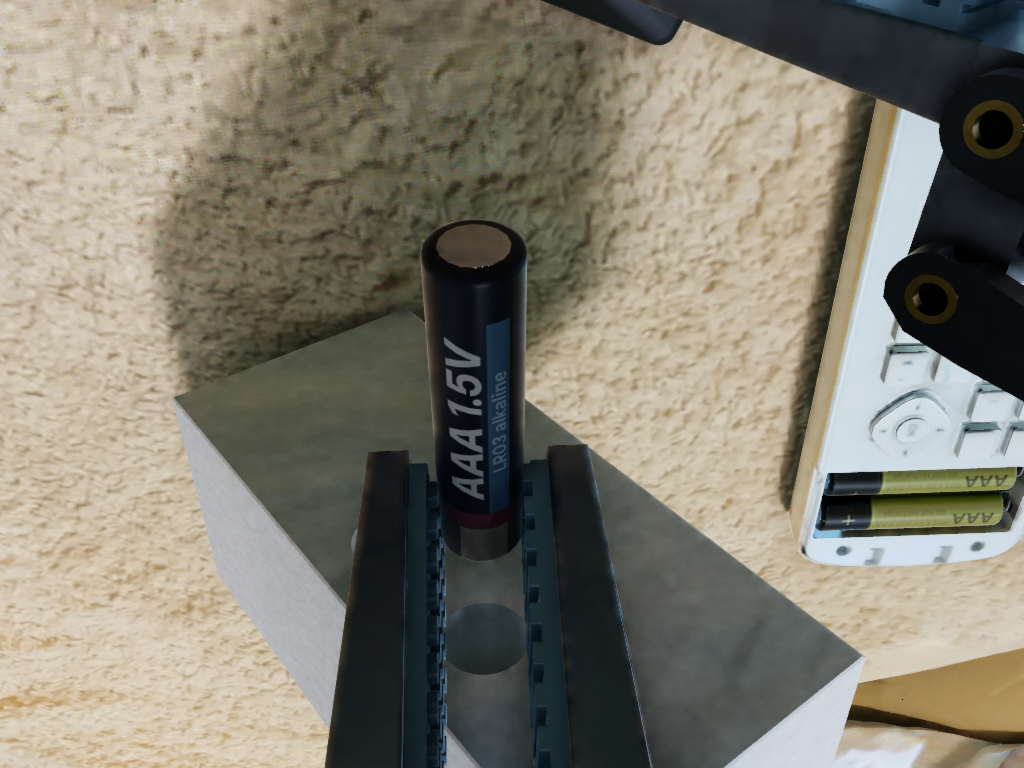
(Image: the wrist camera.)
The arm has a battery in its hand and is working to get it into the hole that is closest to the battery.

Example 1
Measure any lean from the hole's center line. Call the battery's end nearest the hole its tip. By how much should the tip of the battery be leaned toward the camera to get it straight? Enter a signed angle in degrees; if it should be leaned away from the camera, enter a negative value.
7°
